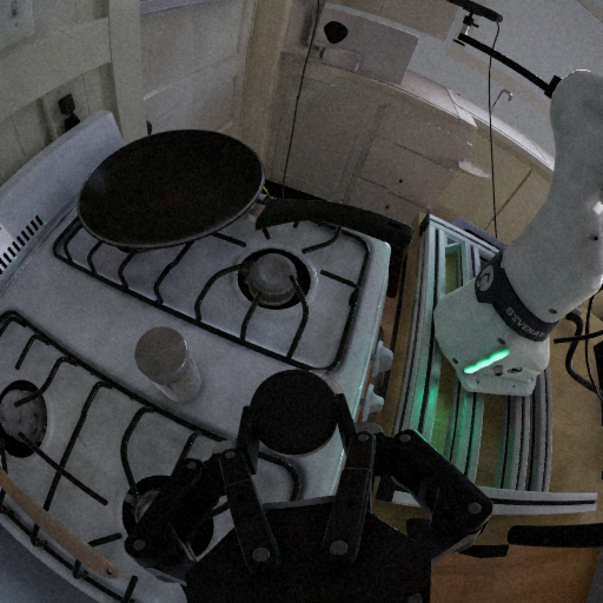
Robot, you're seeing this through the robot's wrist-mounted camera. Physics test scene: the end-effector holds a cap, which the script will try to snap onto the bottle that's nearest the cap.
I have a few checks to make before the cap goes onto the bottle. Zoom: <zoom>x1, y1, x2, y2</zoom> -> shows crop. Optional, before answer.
<zoom>210, 340, 400, 530</zoom>
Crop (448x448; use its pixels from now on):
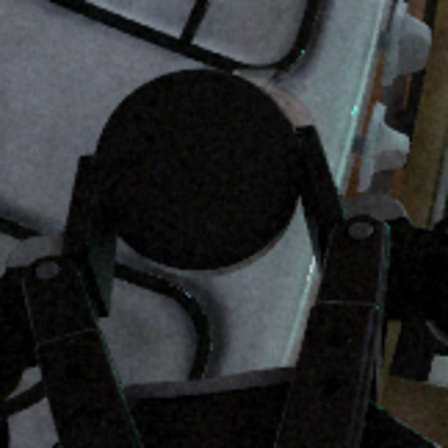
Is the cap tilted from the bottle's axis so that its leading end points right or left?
right
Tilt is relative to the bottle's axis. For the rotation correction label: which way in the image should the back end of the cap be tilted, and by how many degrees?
Right, 13°
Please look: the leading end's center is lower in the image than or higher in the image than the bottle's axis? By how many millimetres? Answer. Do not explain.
lower, 16.1 mm
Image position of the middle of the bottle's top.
(262, 138)
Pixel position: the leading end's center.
(201, 181)
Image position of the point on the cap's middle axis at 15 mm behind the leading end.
(198, 168)
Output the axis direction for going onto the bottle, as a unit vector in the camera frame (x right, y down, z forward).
[-0.18, 0.51, 0.84]
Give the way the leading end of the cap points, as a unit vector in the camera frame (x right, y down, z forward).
[0.04, 0.56, 0.83]
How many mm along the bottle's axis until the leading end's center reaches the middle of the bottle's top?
Unclear at this size: probably 0 to 22 mm. A closer look would help.
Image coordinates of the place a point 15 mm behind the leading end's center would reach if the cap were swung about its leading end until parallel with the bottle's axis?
(212, 172)
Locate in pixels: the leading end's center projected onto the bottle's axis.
(278, 123)
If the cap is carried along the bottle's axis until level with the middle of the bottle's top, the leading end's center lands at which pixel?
(191, 191)
